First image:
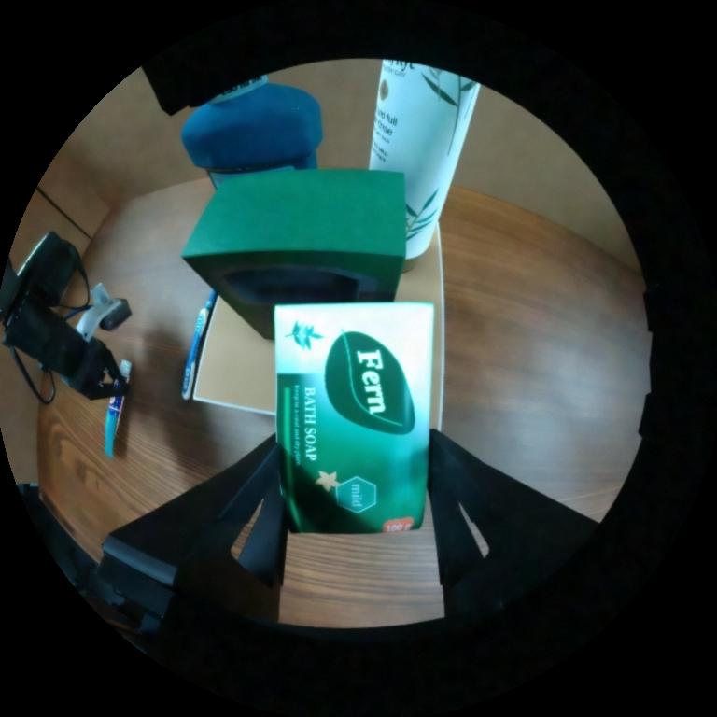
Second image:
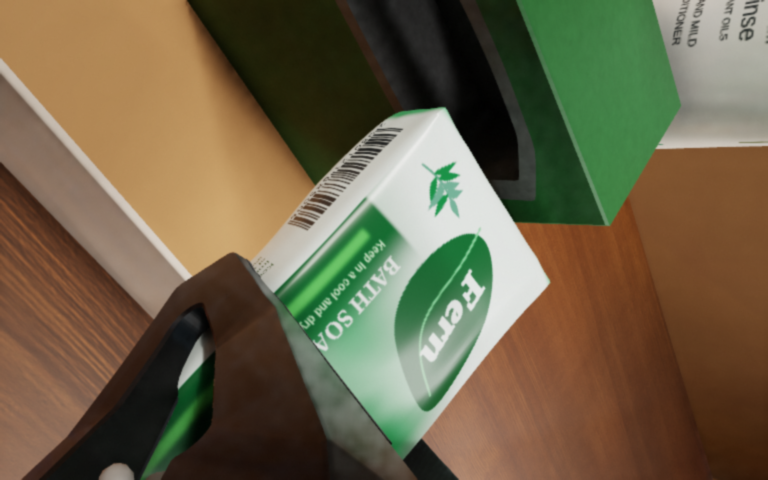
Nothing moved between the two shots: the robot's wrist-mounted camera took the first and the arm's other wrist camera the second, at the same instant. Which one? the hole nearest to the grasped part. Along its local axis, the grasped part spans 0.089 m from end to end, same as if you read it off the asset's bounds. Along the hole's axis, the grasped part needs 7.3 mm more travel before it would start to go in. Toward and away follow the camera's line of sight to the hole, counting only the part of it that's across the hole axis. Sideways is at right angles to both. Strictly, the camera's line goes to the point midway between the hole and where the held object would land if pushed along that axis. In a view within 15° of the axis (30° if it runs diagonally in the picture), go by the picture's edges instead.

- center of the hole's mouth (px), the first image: [292, 289]
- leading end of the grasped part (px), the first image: [355, 306]
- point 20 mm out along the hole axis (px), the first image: [282, 334]
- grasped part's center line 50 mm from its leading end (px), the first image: [357, 439]
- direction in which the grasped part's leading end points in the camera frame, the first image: [-0.01, -1.00, 0.03]
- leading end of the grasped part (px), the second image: [477, 195]
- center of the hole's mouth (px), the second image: [436, 79]
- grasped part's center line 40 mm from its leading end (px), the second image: [363, 326]
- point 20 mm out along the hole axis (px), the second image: [383, 133]
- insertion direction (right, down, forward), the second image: [0.58, -0.68, 0.46]
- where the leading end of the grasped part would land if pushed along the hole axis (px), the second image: [493, 175]
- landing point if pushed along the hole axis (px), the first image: [357, 289]
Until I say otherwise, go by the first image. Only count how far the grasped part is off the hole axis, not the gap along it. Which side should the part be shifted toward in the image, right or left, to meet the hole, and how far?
Left, 25.6 mm
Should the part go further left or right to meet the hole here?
left
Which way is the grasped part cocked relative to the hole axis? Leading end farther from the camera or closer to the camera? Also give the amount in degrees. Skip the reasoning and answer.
closer, 11.2 degrees
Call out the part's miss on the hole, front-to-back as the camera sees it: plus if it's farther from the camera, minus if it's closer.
-8.0 mm
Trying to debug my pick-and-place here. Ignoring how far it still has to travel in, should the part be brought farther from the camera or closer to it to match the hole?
Farther
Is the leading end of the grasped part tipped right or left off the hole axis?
left
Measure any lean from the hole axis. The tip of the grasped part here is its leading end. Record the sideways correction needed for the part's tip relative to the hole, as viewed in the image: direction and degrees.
Right, 8.5°
